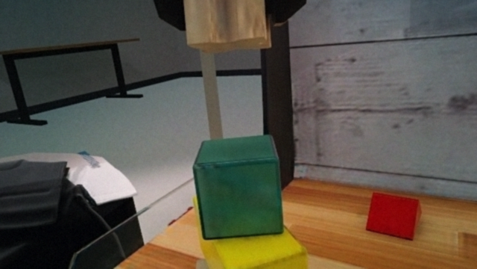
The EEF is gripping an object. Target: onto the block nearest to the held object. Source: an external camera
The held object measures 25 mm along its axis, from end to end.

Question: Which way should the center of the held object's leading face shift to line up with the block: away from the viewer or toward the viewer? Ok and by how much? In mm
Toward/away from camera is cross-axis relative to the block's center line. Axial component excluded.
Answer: 2.3 mm away

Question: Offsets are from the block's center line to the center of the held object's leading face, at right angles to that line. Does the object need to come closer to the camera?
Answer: No.

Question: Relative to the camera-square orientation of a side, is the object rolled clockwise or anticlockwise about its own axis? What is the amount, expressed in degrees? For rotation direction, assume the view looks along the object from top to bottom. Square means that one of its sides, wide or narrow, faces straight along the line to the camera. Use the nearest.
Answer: 10 deg clockwise

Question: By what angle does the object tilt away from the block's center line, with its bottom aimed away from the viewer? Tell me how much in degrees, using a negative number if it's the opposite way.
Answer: -10

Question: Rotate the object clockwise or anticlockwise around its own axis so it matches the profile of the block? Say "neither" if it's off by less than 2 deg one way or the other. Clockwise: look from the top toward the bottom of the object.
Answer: Anticlockwise

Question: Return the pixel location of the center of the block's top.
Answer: (235, 147)

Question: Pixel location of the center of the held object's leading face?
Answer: (232, 46)

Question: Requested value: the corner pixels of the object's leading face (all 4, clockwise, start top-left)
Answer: (186, 45), (265, 37), (271, 47), (206, 54)

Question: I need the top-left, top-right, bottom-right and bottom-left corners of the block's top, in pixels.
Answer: (201, 139), (272, 133), (279, 157), (191, 165)

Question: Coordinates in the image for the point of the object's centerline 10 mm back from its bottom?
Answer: (230, 16)

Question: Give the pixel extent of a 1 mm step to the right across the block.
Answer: 2.7

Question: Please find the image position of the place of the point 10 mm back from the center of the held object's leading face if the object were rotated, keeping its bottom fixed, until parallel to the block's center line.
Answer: (229, 15)

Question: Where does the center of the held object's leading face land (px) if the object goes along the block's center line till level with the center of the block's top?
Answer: (243, 149)
